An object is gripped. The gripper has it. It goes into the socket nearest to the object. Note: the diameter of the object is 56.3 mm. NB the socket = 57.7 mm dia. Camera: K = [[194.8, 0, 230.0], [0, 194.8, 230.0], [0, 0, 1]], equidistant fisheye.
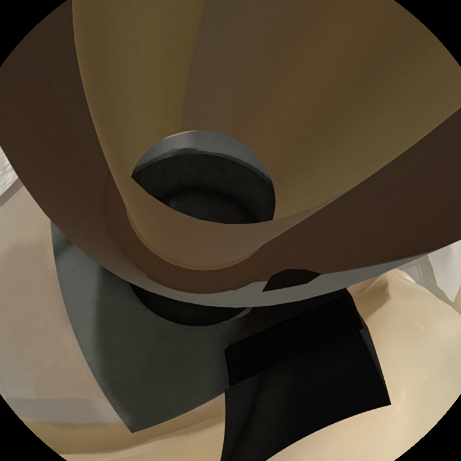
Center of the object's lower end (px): (205, 187)
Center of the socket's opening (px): (198, 219)
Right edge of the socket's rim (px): (291, 227)
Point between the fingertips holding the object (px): (241, 155)
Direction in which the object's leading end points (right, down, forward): [-0.26, 0.24, 0.94]
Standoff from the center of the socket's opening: 6.7 mm
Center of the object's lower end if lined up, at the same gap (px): (199, 206)
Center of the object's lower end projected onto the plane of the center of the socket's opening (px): (203, 202)
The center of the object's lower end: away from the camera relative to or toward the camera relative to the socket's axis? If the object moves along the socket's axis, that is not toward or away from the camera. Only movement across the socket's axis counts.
Away
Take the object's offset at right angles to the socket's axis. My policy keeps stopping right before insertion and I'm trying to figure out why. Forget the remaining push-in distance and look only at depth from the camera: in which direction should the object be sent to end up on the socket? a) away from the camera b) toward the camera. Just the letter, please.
b
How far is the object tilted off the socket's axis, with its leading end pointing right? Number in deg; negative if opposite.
-5.2
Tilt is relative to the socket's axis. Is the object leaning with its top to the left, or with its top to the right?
Top to the right
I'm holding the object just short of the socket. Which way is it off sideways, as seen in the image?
Right.
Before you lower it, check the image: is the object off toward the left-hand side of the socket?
No
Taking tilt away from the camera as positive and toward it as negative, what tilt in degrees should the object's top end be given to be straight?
+13.7°
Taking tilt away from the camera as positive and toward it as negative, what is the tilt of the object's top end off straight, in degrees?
-13.7°
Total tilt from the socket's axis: 14.7°
